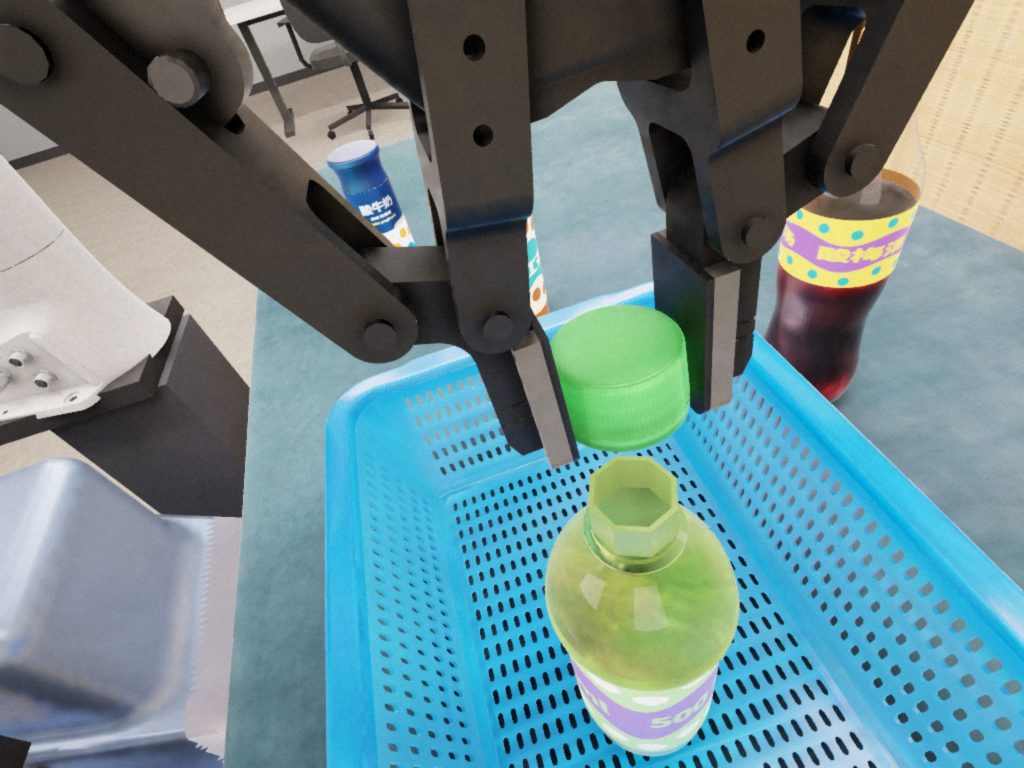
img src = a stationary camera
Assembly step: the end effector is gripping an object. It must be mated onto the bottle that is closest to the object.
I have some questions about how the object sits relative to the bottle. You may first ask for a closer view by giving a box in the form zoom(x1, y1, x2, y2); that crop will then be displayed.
zoom(470, 310, 770, 610)
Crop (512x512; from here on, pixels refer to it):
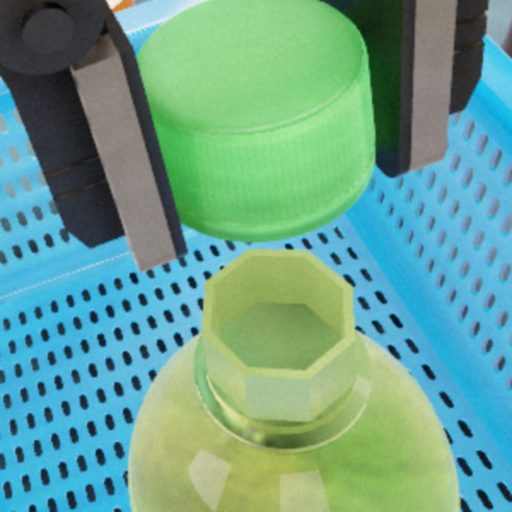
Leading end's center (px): (257, 157)
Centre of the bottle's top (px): (277, 309)
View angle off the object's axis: 45°
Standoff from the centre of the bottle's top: 32.1 mm
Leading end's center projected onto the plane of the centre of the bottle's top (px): (267, 286)

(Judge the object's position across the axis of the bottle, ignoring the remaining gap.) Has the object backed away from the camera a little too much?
Yes

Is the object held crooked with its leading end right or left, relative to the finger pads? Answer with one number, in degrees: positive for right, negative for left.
-1

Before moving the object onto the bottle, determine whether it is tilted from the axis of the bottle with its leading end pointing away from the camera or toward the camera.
Toward

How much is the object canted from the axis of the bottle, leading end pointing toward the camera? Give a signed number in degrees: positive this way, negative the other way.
3

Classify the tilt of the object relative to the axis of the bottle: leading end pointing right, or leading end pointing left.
Right

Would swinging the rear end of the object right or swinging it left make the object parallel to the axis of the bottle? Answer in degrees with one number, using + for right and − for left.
2
